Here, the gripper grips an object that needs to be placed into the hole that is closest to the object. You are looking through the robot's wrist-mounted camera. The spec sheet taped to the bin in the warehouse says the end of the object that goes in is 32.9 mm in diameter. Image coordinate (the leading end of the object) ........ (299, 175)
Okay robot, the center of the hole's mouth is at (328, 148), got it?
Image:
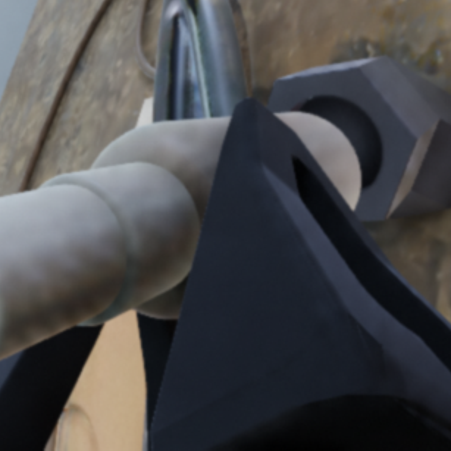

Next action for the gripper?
Swing the object's tail end 2° left and 9° down in the image, pivoting on its leading end. Move the object 5.6 mm left and 2.3 mm down in the image. Then guide it straight in.
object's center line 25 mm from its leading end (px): (263, 187)
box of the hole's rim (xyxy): [278, 95, 382, 201]
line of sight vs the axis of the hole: 23°
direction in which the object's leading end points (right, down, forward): [0.45, 0.00, 0.89]
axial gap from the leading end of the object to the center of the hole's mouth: 38.8 mm
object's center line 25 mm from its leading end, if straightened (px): (258, 203)
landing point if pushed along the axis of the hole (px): (345, 143)
